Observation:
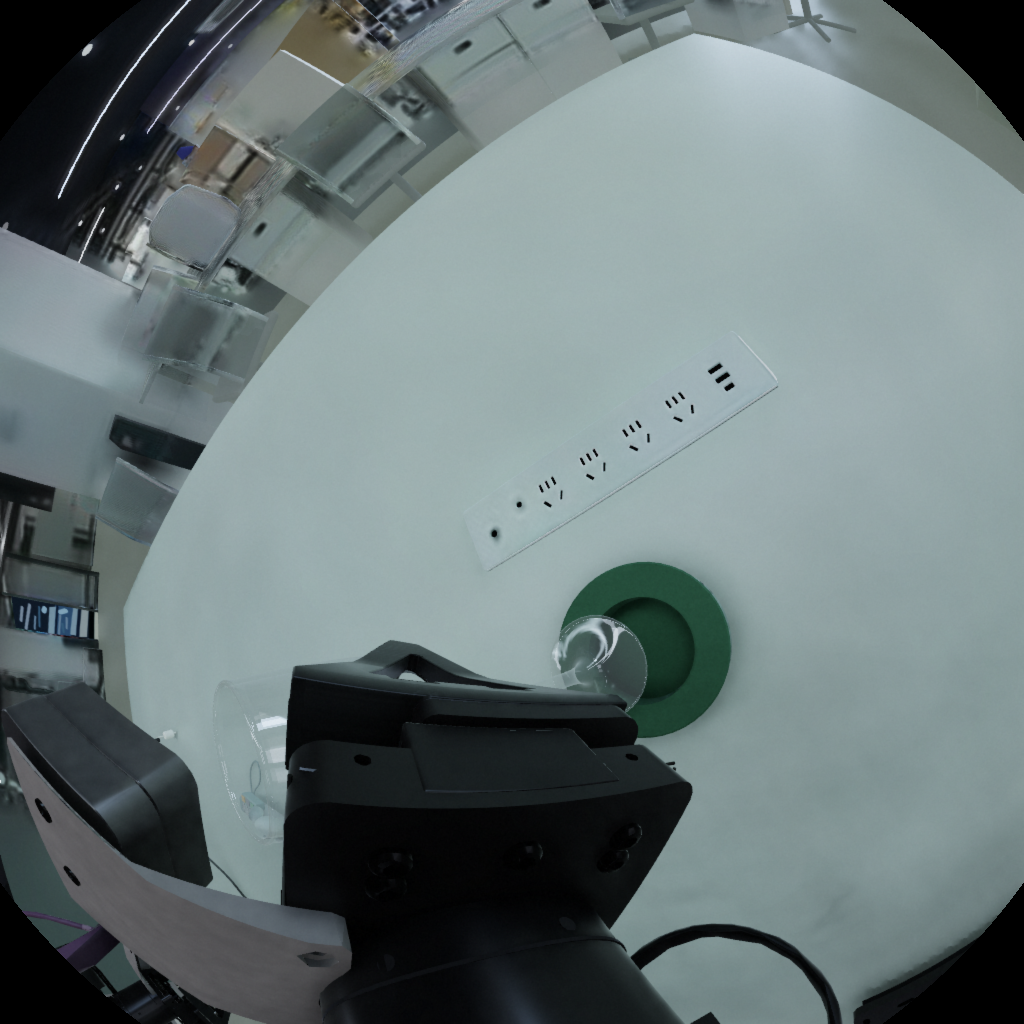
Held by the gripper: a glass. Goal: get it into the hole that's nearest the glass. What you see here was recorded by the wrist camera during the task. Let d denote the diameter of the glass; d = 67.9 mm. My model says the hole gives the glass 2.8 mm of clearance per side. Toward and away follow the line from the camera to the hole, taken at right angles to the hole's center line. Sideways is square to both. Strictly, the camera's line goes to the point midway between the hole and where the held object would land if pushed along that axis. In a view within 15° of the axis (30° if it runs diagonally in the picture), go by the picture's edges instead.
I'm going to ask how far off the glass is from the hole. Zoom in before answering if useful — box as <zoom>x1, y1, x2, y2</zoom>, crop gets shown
<zoom>420, 510, 730, 820</zoom>
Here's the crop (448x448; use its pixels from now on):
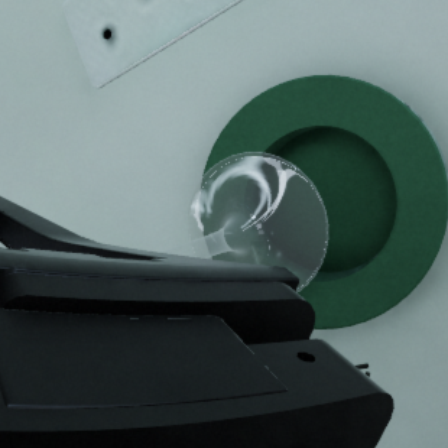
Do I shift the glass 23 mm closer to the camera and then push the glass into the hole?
Not yet. Swing the glass's back end 8° closer to the camera, pivoting on its leading end. Then make that move, and push it straight in.
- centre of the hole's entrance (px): (318, 204)
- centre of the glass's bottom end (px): (256, 228)
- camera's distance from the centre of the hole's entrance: 29.8 cm
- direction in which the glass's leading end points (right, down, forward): [0.61, 0.13, 0.78]
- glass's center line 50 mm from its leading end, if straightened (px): (210, 244)
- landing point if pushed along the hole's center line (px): (274, 221)
